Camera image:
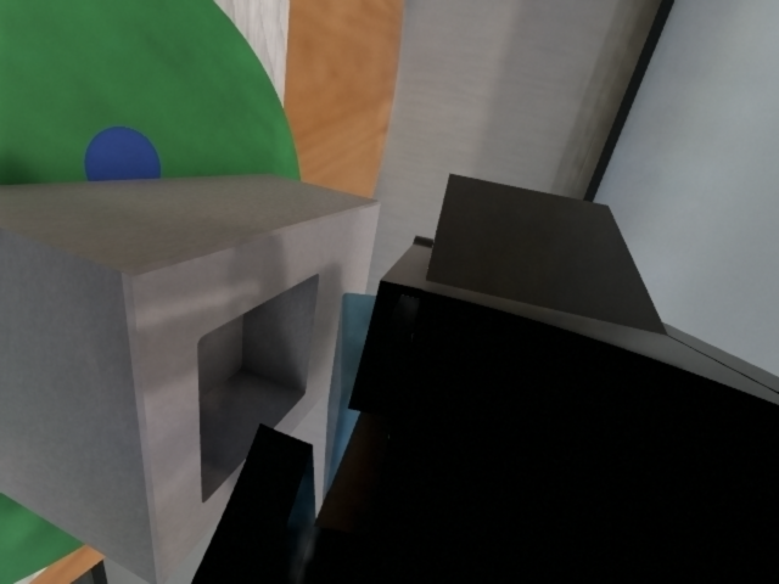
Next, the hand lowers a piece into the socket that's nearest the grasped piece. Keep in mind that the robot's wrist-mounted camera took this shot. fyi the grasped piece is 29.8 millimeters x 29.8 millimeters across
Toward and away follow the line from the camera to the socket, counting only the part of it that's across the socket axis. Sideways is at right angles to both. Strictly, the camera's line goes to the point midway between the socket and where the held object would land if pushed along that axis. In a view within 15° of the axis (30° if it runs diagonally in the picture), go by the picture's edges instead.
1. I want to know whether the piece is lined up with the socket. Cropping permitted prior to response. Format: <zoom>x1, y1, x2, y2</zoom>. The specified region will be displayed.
<zoom>110, 160, 510, 560</zoom>
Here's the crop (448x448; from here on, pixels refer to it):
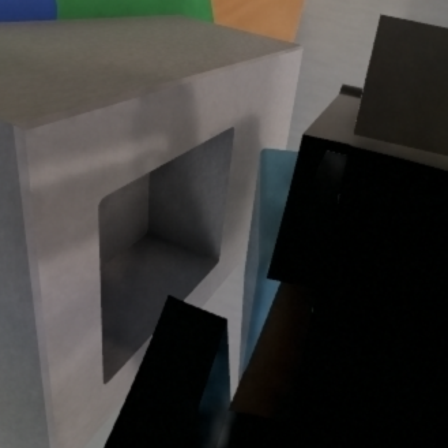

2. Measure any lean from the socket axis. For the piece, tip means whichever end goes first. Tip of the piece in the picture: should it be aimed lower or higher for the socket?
higher

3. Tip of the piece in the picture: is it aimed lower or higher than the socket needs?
lower

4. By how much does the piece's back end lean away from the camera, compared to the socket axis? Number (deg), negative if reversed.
+19

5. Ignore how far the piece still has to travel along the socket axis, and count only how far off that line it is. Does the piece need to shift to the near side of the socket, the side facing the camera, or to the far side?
near

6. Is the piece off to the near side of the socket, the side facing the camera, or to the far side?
far

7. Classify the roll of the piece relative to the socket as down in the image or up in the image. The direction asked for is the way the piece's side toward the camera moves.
Down

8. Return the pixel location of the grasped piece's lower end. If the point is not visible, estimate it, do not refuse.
(249, 268)

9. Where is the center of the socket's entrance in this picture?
(177, 240)

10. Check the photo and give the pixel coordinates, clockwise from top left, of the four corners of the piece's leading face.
(260, 145), (259, 264), (235, 419), (244, 270)

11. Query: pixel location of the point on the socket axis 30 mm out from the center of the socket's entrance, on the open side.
(356, 312)

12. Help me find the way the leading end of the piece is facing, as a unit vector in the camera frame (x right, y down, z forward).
[-0.98, -0.11, -0.18]

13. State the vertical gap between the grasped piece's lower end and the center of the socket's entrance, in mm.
11.7

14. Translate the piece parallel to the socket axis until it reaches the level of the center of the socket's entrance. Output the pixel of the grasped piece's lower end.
(187, 243)

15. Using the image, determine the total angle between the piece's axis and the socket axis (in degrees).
26
